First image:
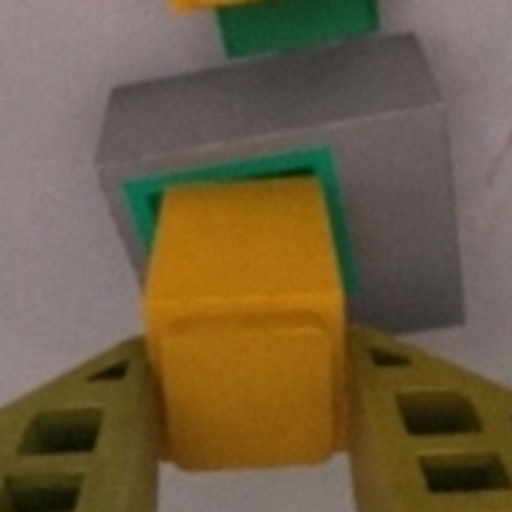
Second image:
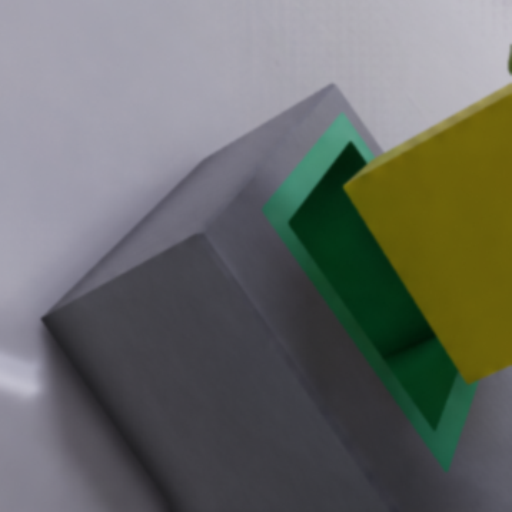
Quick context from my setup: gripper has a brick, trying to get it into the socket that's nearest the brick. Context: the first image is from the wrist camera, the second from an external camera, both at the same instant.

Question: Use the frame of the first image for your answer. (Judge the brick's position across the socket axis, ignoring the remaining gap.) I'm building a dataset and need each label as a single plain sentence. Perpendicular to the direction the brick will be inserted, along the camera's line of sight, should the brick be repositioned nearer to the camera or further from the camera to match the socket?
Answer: It should be repositioned further from the camera.
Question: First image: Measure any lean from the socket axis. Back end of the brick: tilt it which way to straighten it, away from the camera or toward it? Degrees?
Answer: Away from the camera, 12°
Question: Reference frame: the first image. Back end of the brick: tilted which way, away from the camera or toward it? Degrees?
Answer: Toward the camera, 12°
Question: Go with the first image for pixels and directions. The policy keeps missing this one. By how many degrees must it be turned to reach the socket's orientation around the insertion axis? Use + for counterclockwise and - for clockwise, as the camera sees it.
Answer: 8°
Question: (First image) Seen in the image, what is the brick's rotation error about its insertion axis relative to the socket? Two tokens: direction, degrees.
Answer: clockwise 8
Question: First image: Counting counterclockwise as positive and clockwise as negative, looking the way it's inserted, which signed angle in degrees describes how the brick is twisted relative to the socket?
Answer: -8°
